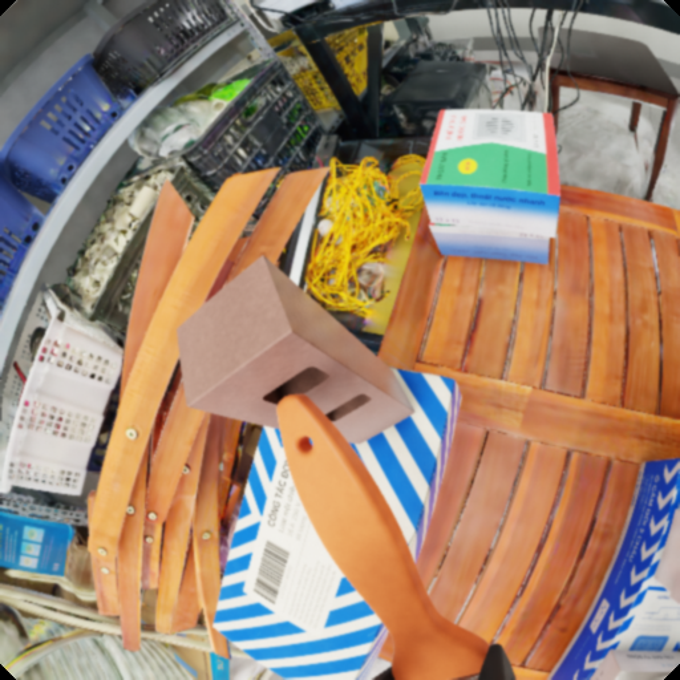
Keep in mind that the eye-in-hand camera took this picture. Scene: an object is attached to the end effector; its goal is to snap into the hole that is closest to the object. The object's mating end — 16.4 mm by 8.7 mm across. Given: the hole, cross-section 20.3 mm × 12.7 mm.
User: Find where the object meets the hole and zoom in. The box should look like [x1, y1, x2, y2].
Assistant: [170, 300, 440, 570]
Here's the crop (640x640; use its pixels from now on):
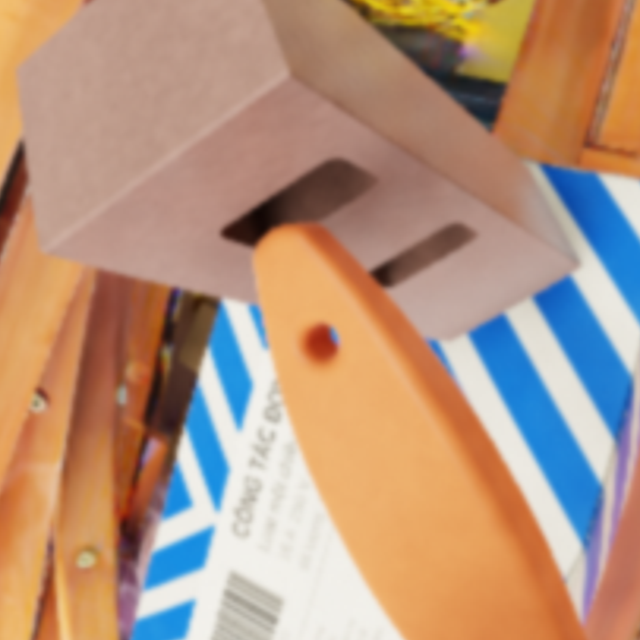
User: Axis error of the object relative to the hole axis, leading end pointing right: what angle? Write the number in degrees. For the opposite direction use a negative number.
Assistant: -5
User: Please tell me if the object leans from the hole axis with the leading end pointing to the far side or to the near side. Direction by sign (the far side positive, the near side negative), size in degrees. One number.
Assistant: -14
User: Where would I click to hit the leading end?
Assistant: (282, 228)
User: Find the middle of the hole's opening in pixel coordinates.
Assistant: (299, 207)
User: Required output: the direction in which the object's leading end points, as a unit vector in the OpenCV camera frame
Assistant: [-0.46, -0.84, 0.29]
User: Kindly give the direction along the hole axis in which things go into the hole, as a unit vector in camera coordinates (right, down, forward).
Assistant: [-0.38, -0.76, 0.52]
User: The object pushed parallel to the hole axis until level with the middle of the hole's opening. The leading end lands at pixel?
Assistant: (275, 211)
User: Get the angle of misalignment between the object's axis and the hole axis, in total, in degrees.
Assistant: 15°
